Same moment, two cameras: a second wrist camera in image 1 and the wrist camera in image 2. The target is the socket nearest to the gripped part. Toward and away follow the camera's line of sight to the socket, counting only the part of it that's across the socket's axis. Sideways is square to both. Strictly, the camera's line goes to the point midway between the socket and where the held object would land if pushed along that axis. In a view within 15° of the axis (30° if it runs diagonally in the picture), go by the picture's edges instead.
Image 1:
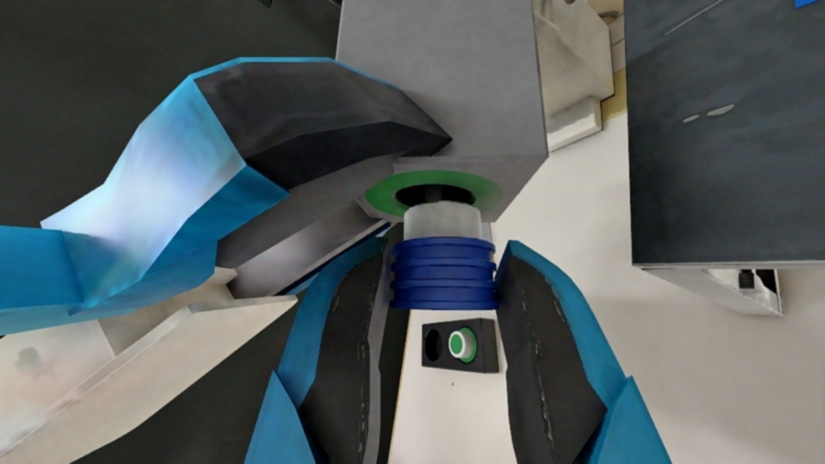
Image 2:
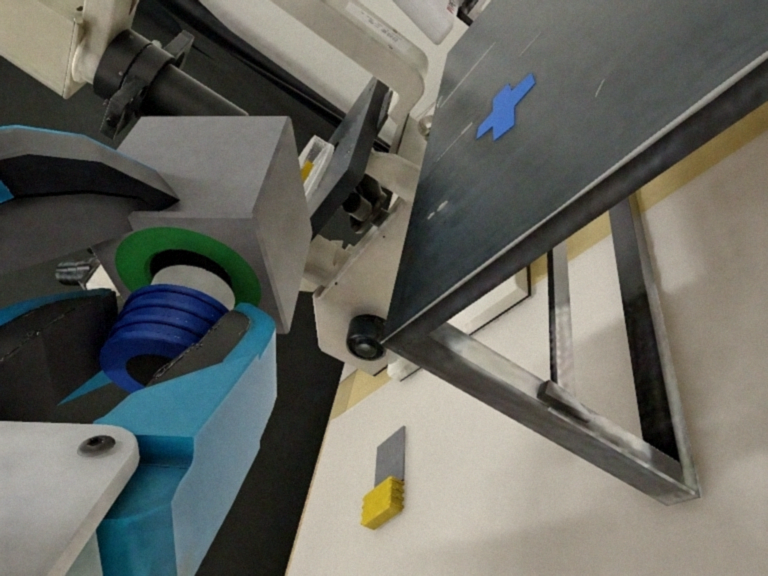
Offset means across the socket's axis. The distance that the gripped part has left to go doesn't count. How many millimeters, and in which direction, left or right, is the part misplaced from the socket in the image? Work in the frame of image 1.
3.9 mm, right
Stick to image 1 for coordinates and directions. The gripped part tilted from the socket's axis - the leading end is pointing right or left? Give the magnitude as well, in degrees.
left, 1°
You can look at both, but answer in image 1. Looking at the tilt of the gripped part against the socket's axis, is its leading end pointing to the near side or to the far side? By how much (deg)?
far side, 1°
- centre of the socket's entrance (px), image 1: (432, 200)
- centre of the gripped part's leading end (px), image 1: (441, 213)
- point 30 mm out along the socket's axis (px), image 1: (432, 270)
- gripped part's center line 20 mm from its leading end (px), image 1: (442, 259)
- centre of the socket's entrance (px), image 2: (189, 280)
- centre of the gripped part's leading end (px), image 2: (194, 292)
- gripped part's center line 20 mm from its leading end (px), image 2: (179, 331)
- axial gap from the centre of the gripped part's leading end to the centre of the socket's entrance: 5.8 mm
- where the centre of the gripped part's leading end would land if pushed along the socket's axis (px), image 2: (199, 281)
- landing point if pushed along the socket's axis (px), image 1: (441, 200)
